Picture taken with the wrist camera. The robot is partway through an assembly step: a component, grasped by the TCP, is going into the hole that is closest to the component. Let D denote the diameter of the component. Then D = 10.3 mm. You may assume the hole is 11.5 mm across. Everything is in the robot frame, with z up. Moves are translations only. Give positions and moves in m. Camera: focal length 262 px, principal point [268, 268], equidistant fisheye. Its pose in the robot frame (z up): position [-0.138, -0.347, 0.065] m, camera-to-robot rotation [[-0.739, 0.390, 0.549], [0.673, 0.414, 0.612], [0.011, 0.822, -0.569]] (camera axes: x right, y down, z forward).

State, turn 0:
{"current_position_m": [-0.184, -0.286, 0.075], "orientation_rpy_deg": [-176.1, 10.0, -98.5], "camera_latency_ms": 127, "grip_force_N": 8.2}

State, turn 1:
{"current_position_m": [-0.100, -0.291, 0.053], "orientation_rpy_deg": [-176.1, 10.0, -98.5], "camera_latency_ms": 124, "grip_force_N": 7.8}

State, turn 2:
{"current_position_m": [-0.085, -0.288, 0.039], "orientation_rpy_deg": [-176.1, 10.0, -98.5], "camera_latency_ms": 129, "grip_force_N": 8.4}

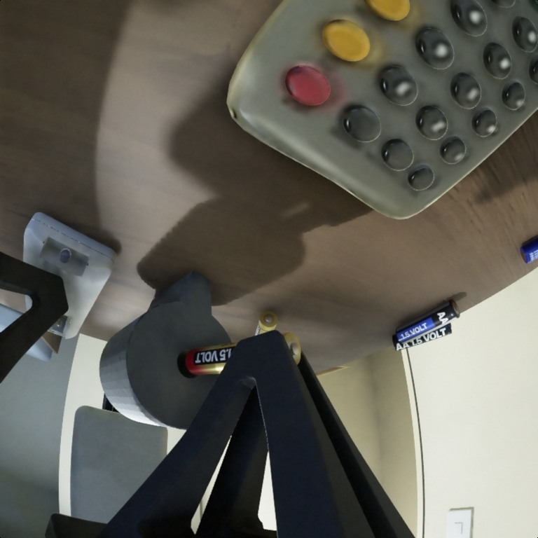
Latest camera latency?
129 ms

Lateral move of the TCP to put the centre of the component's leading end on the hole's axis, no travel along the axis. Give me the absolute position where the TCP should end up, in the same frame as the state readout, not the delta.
[-0.085, -0.290, 0.040]

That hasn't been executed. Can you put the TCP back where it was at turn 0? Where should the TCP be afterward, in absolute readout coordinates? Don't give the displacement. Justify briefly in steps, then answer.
Now at [-0.085, -0.288, 0.039]
Move by [-0.099, 0.002, 0.036]
x: -0.085 - 0.099 = -0.184
y: -0.288 + 0.002 = -0.286
z: 0.039 + 0.036 = 0.075
Final answer: [-0.184, -0.286, 0.075]
